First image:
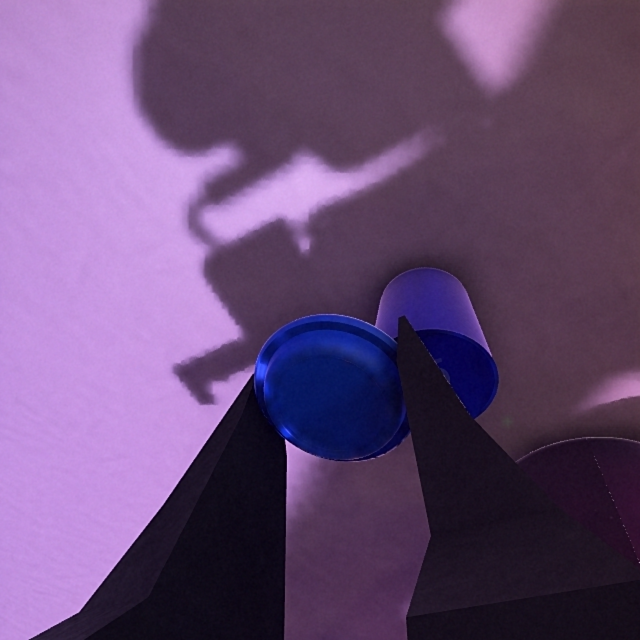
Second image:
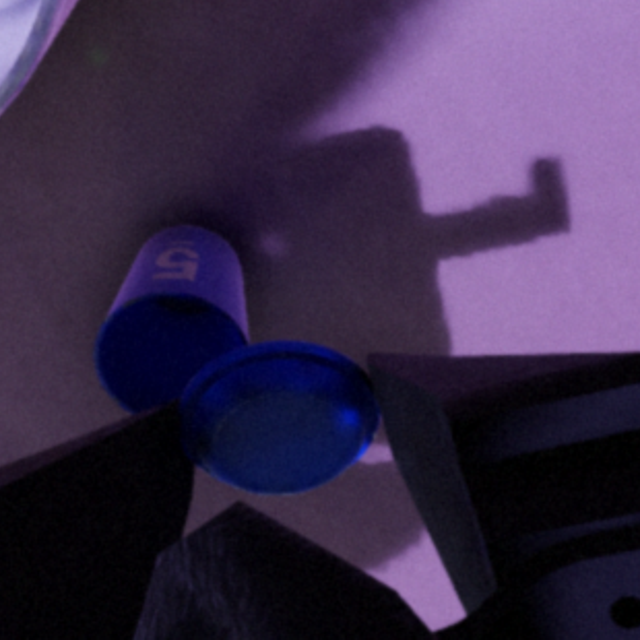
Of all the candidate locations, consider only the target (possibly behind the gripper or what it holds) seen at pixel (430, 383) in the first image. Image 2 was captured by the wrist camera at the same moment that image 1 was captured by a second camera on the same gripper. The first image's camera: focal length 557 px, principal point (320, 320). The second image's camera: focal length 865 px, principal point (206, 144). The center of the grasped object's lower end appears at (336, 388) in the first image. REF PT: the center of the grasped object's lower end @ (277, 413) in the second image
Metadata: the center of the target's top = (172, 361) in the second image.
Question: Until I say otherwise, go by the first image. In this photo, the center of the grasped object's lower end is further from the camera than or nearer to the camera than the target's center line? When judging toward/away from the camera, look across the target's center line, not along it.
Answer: Nearer
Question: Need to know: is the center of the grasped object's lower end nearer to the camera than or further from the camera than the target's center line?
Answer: Nearer
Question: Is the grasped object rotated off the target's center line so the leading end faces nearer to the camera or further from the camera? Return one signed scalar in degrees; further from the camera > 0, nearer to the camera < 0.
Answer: +8
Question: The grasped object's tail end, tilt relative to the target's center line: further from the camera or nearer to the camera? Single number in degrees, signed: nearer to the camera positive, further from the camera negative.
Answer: +8
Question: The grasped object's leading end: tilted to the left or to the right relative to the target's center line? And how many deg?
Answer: 7° right
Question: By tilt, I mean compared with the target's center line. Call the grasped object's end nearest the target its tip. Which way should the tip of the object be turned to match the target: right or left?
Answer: Left
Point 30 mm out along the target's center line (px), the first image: (438, 486)
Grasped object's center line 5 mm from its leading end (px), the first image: (331, 400)
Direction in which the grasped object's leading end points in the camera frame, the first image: [0.24, -0.43, 0.87]
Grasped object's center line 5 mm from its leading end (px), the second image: (280, 434)
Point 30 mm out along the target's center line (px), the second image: (152, 470)
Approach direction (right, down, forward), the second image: [0.07, -0.36, 0.93]
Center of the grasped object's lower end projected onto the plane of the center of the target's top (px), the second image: (277, 393)
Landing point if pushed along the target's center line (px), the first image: (338, 371)
